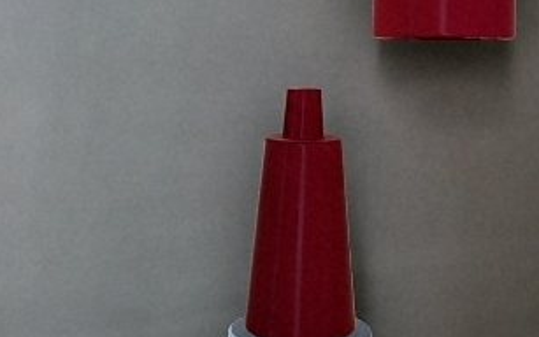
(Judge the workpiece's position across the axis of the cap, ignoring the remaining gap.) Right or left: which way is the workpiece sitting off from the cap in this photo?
left

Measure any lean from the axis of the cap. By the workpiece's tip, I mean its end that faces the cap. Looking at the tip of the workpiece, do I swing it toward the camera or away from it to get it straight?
Away

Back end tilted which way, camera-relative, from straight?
Away from the camera.

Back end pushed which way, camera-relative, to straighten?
Toward the camera.

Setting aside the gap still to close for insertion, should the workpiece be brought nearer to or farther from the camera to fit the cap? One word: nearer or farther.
farther

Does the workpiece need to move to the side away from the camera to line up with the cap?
Yes
